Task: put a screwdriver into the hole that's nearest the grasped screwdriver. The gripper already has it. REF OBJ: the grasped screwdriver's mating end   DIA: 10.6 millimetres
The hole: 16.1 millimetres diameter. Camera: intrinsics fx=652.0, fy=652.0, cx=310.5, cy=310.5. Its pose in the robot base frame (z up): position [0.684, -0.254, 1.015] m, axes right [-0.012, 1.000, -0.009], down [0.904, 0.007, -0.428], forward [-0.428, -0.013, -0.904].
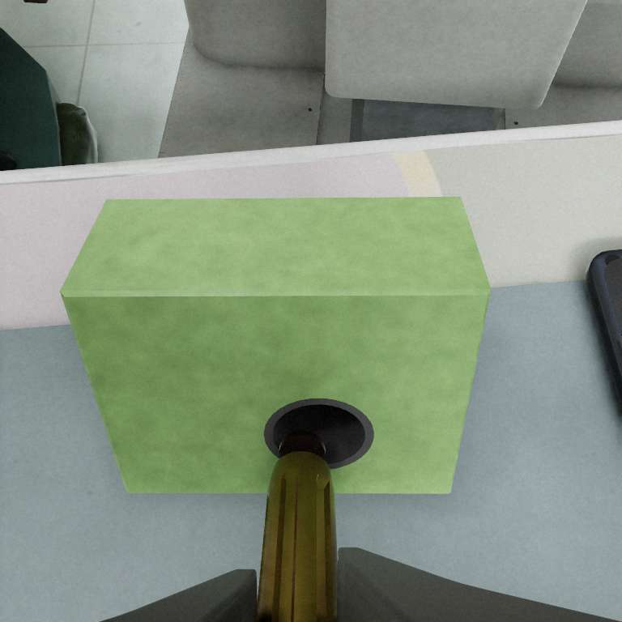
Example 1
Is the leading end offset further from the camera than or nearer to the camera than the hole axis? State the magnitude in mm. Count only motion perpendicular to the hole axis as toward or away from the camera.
further, 1.8 mm

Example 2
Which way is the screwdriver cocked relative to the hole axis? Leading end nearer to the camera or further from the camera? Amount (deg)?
further, 14°

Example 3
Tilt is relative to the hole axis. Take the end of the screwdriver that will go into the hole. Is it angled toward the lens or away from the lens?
Away from the lens

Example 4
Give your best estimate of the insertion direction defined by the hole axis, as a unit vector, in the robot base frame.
[-0.90, 0.00, -0.43]

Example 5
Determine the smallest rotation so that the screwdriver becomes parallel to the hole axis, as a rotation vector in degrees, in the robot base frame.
[0, 14, -1]

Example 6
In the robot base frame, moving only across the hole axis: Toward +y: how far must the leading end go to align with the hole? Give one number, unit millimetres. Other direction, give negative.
2.9
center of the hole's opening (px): (318, 436)
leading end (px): (302, 448)
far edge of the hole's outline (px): (317, 465)
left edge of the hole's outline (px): (272, 435)
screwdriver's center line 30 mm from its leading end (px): (298, 588)
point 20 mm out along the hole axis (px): (318, 540)
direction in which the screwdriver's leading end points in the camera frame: [0.00, -0.43, 0.91]
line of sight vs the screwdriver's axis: 37°
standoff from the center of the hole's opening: 1.4 mm
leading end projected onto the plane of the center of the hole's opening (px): (302, 442)
